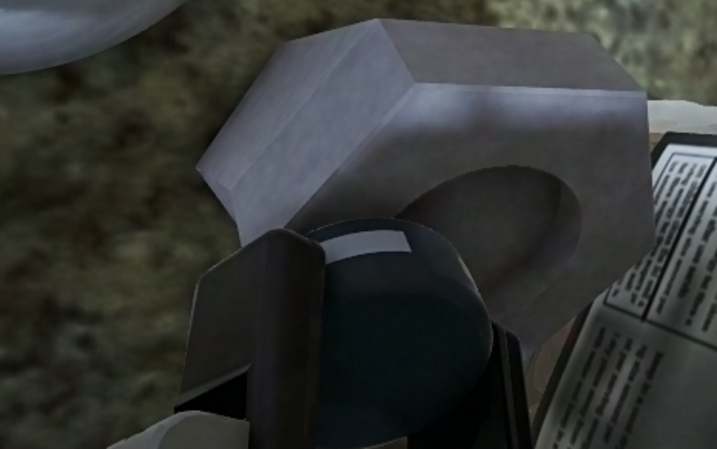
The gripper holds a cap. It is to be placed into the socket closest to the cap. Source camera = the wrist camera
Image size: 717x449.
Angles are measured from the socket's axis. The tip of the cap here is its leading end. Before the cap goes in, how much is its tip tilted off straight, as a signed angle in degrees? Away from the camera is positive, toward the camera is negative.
+4°

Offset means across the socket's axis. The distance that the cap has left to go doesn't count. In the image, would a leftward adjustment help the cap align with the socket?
No

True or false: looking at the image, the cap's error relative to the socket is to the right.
False

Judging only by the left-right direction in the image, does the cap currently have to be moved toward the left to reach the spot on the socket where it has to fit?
No
